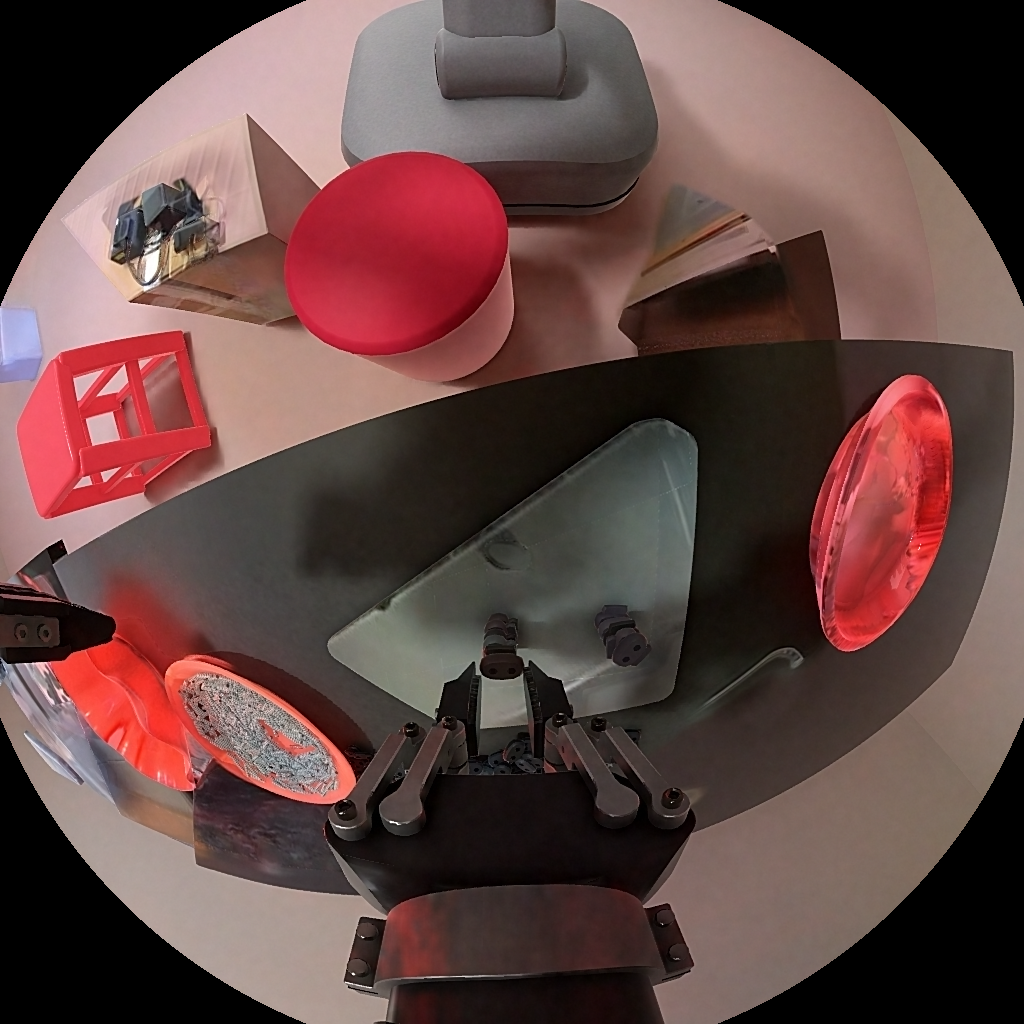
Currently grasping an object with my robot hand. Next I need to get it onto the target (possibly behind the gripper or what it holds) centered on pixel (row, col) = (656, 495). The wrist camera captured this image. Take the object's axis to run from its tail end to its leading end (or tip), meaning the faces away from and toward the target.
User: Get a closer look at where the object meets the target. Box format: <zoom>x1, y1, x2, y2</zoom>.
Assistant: <zoom>450, 590, 550, 690</zoom>
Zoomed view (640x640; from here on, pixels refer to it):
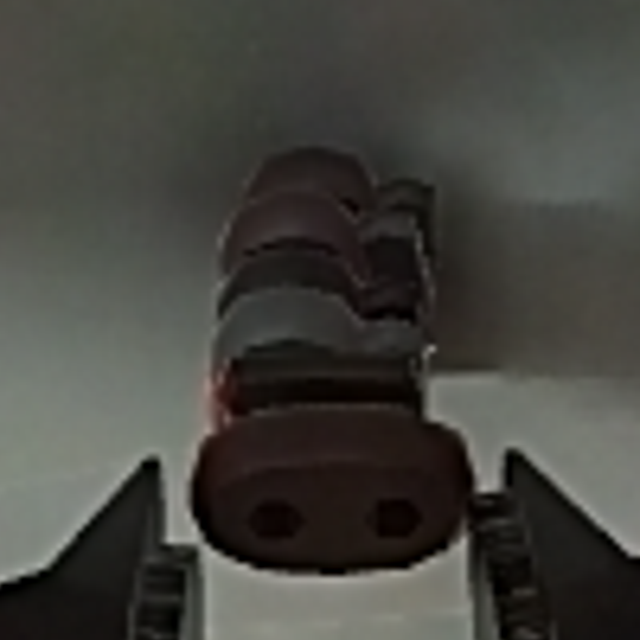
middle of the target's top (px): (290, 427)
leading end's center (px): (331, 460)
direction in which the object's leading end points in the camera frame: [-0.06, -0.31, 0.95]
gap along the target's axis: 9.4 mm
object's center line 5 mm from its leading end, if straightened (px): (332, 502)
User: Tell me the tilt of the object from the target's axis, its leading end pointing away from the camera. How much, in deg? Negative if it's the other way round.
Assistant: 1
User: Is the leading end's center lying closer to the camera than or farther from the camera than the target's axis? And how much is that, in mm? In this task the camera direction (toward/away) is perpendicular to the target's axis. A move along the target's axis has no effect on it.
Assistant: closer, 4.5 mm
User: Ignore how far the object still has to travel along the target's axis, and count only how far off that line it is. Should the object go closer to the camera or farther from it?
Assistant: Farther
